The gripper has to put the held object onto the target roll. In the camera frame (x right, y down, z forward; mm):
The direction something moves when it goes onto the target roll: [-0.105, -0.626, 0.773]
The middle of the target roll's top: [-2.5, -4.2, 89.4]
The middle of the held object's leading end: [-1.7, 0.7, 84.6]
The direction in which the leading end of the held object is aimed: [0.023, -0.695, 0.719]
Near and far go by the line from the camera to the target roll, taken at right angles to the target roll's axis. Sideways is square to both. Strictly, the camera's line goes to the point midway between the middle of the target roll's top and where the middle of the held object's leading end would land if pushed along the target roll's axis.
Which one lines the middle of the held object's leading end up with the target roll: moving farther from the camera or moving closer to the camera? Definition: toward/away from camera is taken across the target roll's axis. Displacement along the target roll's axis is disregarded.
closer
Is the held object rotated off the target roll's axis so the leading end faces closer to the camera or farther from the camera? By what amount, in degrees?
4° closer
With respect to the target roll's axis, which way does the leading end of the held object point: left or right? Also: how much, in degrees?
8° right
